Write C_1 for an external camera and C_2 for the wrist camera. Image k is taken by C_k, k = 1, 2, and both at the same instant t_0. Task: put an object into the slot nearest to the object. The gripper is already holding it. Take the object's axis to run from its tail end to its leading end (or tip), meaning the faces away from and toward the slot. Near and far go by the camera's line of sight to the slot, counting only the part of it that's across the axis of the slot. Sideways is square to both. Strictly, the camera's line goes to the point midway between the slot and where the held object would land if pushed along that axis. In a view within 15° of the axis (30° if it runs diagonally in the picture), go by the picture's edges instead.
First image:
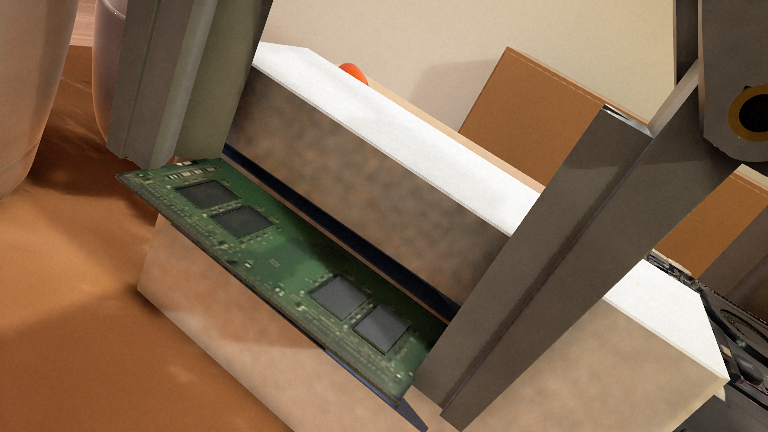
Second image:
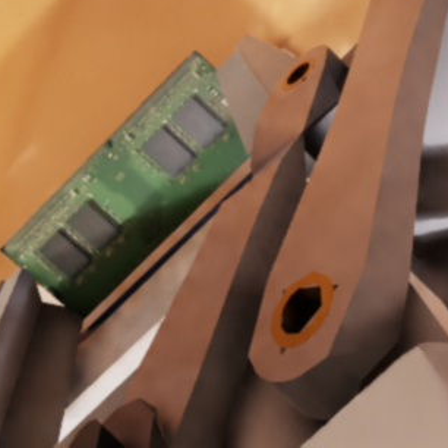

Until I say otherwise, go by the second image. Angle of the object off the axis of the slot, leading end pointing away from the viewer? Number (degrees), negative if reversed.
0
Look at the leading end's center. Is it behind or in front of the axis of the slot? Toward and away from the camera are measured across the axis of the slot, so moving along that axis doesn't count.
Behind
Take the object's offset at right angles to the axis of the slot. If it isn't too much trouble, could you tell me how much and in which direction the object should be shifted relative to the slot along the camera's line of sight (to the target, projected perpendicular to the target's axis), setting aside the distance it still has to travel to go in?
2 mm toward the camera
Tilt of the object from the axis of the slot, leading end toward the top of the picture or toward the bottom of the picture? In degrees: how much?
Up, 1°
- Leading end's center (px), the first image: [325, 236]
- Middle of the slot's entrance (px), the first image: [332, 224]
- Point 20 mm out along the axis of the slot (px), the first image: [280, 247]
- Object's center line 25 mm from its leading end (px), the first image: [255, 272]
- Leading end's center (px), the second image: [178, 226]
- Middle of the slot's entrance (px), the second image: [189, 235]
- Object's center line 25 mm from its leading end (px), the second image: [105, 161]
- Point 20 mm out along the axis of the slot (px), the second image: [131, 182]
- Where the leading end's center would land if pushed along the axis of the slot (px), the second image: [186, 233]
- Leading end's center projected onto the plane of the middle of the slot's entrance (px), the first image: [332, 233]
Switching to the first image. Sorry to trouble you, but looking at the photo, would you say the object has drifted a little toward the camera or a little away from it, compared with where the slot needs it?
away
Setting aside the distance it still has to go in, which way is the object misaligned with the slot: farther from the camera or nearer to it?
Farther
